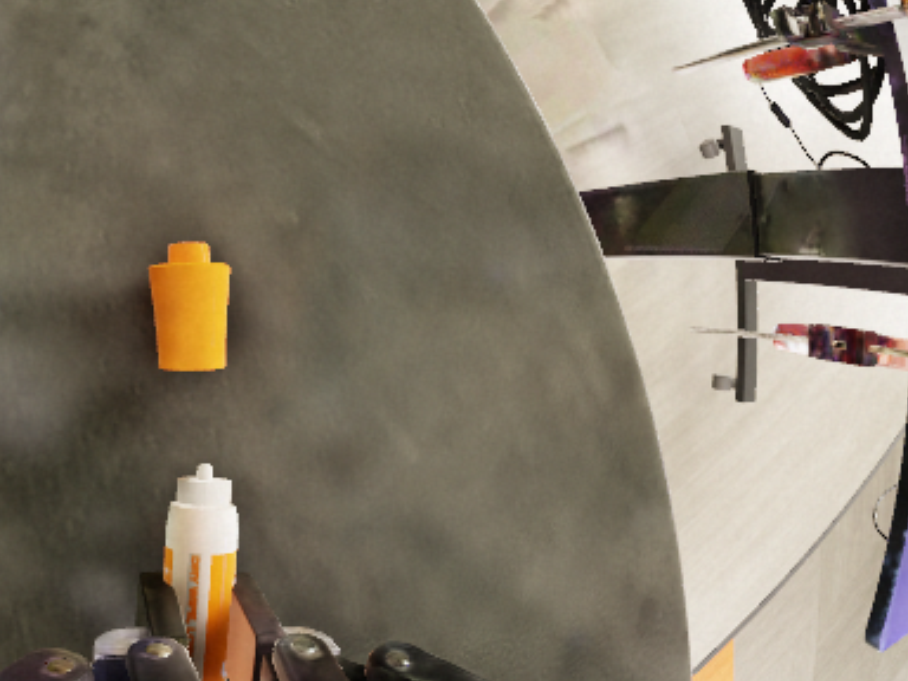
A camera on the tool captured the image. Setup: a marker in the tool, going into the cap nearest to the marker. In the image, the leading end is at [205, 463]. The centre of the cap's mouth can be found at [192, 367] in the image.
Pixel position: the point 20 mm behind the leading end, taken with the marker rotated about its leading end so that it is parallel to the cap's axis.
[205, 543]

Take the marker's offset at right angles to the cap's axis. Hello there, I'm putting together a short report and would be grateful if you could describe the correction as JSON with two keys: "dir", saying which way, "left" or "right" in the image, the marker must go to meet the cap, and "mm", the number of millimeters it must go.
{"dir": "left", "mm": 2.9}

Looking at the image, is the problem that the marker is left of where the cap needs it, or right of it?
It's right of it.

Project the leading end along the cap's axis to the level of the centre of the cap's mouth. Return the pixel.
[204, 368]

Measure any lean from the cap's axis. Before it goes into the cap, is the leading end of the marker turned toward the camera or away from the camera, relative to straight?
away

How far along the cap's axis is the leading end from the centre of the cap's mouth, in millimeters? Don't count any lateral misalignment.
22.3 mm

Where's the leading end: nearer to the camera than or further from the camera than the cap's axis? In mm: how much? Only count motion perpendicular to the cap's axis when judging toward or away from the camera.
Unclear from this view: somewhere between 12.0 mm nearer and 13.0 mm further. I'd look again from closer, or from another side.

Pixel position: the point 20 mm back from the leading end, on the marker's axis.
[200, 546]

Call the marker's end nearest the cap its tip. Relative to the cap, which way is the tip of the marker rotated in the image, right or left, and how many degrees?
Right, 3 degrees

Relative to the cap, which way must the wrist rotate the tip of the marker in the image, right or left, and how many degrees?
Left, 3 degrees
